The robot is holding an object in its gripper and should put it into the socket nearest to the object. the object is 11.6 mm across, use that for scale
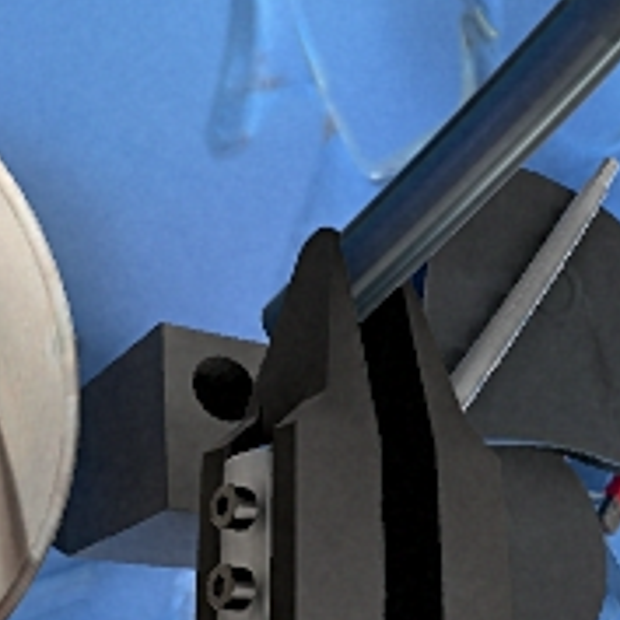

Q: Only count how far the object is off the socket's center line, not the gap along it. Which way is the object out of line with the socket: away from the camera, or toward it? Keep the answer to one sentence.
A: It is out of line toward the camera.
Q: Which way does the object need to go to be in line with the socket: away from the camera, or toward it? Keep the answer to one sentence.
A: It needs to go away from the camera.
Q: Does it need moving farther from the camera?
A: Yes.
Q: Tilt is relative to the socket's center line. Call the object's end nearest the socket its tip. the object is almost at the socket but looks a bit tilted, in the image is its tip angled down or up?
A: its tip is angled down.
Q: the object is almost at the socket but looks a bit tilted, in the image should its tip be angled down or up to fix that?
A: its tip should be angled up.
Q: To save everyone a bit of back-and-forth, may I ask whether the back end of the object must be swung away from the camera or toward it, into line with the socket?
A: Toward
